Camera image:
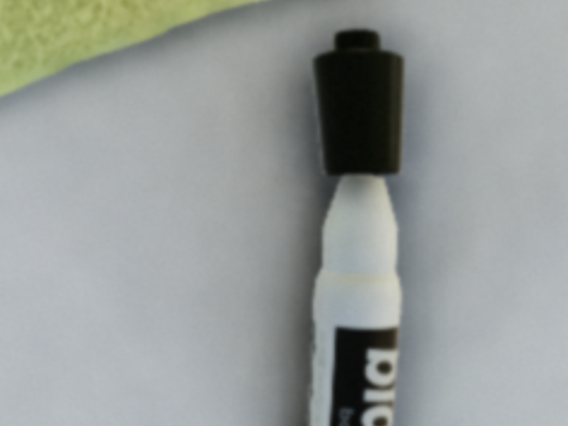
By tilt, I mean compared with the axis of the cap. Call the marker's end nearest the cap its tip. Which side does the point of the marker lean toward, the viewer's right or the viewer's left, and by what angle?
The viewer's right, 3°
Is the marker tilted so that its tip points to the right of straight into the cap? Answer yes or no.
yes
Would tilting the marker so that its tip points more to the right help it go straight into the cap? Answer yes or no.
no
